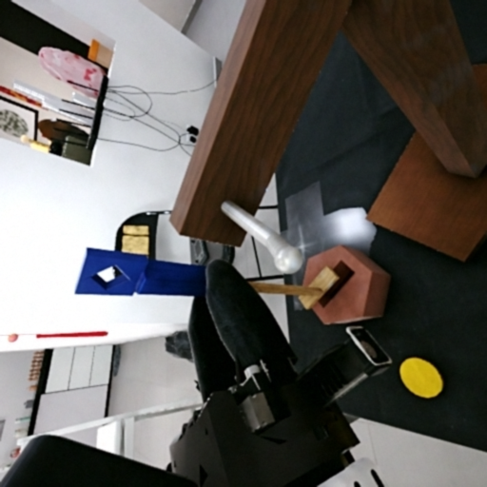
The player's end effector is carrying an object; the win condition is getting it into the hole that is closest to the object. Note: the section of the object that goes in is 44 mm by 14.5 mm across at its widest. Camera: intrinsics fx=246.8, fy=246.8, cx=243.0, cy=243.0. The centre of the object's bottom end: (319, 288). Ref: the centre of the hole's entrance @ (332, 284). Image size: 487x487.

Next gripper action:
Turn the object 3° anticlockwise, as seen from its rear end. Move the object 5.2 mm toward the top of the picture. Then slide it straight in.
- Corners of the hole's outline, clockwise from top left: (341, 259), (355, 272), (323, 308), (312, 294)
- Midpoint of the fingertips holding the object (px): (205, 278)
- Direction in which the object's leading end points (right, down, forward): [0.77, 0.16, 0.61]
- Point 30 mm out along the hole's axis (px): (314, 282)
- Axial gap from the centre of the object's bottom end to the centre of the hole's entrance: 19.1 mm
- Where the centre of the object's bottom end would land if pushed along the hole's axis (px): (330, 289)
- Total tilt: 0°
